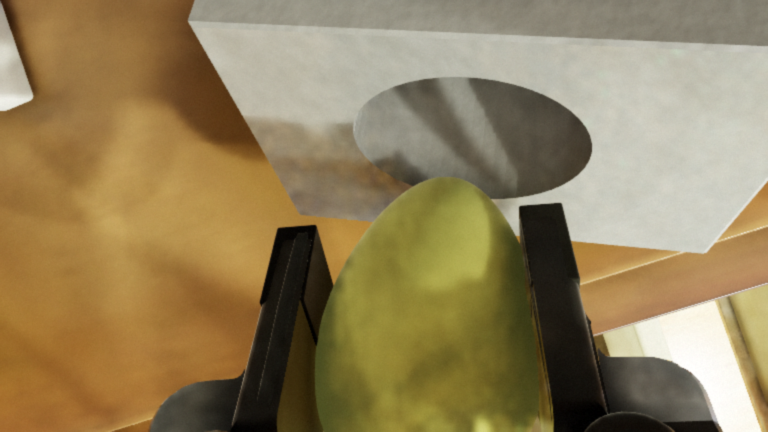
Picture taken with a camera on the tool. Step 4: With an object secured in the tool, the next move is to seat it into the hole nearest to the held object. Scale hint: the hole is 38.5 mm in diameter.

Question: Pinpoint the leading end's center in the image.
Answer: (451, 181)
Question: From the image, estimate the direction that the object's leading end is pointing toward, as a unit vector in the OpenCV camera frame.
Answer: [0.15, -0.91, 0.39]
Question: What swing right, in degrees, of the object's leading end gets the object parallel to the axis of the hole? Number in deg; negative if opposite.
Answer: 1
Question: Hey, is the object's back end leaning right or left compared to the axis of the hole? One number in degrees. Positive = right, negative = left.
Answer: 1
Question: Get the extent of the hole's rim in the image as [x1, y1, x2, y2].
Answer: [353, 76, 591, 198]
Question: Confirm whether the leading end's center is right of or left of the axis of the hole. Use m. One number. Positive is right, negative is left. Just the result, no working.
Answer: -0.0023
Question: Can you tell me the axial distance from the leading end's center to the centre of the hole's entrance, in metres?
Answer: 0.0002 m
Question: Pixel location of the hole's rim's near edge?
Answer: (479, 78)
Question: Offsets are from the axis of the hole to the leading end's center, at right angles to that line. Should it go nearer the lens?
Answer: Yes
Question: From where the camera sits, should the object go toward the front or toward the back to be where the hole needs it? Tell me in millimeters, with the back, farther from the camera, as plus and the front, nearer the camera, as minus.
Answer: -12.6 mm
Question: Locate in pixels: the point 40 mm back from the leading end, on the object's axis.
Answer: (423, 406)
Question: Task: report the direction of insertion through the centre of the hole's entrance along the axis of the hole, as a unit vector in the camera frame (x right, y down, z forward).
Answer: [0.16, -0.91, 0.39]
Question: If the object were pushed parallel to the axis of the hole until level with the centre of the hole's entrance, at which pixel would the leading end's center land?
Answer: (451, 180)
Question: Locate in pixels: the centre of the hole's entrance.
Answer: (469, 147)
